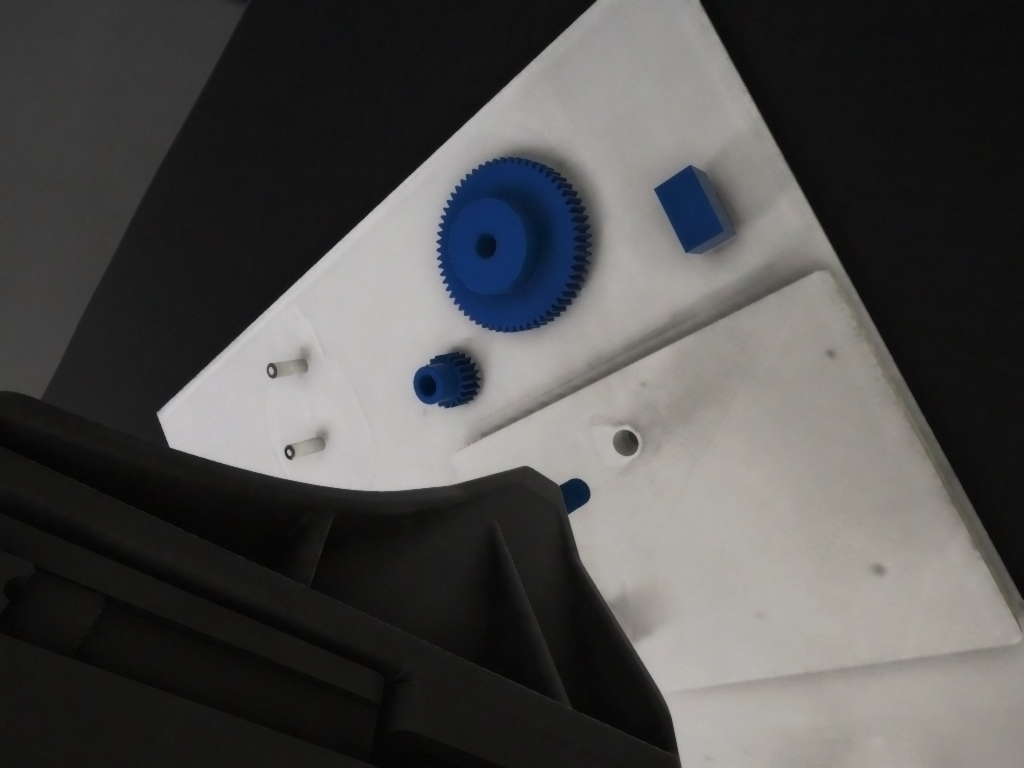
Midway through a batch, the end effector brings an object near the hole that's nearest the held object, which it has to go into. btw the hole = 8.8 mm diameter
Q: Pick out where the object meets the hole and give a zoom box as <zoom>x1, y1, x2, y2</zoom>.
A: <zoom>540, 420, 660, 540</zoom>
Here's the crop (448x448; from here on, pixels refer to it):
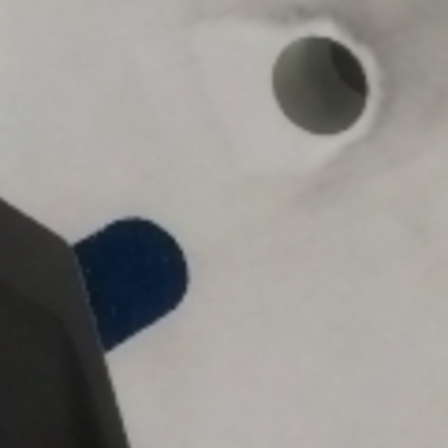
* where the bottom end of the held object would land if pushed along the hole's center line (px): x=303, y=160
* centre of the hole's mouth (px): x=318, y=85
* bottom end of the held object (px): x=143, y=266
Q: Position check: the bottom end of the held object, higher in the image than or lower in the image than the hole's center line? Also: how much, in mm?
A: lower, 7.1 mm
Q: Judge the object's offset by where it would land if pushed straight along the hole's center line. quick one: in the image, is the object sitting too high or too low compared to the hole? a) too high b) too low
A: b
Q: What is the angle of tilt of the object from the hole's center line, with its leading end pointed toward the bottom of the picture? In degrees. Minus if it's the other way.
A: 0
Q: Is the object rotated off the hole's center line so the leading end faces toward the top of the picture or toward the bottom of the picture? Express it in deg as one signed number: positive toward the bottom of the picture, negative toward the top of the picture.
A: 0
